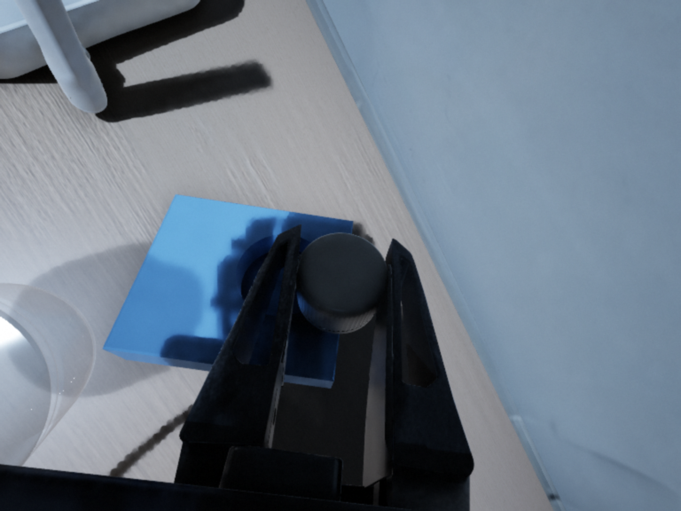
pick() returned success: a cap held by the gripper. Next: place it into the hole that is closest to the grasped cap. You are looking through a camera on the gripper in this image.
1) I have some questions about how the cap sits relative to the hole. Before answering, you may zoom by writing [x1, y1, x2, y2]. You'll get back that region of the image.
[210, 110, 600, 500]
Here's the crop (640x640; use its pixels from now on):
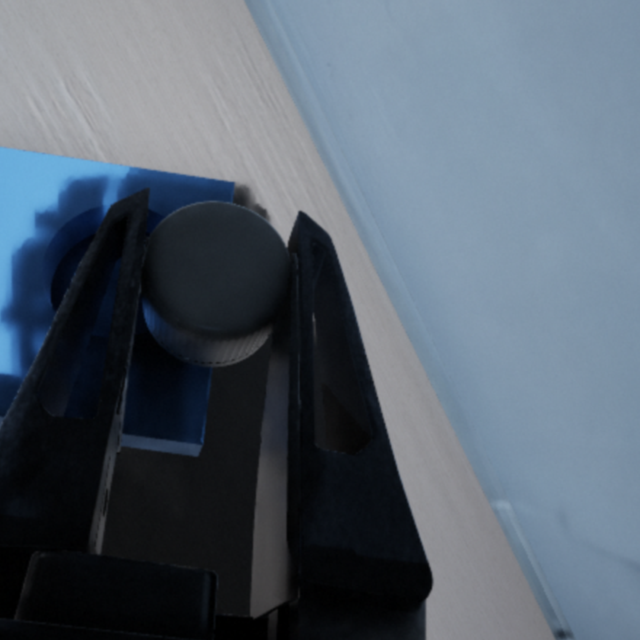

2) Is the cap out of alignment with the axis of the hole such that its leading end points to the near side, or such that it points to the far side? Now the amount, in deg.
1 deg to the far side

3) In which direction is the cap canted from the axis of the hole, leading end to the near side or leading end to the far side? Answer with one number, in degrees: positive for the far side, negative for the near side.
1

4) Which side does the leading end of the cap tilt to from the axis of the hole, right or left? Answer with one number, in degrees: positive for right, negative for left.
1

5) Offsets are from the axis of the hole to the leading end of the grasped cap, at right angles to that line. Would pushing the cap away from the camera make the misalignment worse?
No

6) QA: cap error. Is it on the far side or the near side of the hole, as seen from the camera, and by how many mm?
Near side, 9 mm
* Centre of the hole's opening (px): [118, 266]
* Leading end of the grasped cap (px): [210, 300]
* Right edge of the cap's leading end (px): [276, 301]
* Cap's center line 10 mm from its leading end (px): [213, 282]
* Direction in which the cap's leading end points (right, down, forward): [-0.08, 0.48, 0.88]
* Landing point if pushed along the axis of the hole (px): [209, 304]
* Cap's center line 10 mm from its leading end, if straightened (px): [214, 281]
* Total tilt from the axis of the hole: 1 deg
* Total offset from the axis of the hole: 23 mm
